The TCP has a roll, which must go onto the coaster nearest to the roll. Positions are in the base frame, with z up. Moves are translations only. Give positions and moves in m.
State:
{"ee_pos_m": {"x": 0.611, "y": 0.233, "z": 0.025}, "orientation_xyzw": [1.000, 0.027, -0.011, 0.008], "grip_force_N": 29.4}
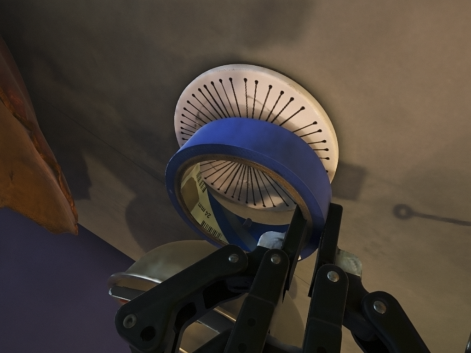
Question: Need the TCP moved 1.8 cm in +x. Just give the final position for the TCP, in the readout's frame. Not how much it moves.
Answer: {"x": 0.629, "y": 0.233, "z": 0.025}
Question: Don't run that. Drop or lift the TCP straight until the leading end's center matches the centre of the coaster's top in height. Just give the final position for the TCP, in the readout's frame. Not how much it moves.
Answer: {"x": 0.611, "y": 0.233, "z": 0.015}
